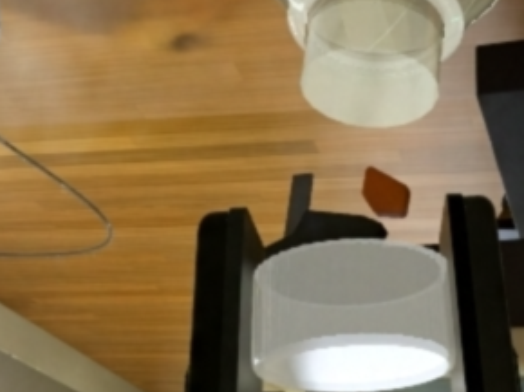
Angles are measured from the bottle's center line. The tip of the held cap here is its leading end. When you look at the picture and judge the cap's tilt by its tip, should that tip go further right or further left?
The tip should go further right.

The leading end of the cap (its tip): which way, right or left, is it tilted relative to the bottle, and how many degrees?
Left, 7°

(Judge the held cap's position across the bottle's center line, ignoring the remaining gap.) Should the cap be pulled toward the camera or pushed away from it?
pushed

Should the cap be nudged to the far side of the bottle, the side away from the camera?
Yes
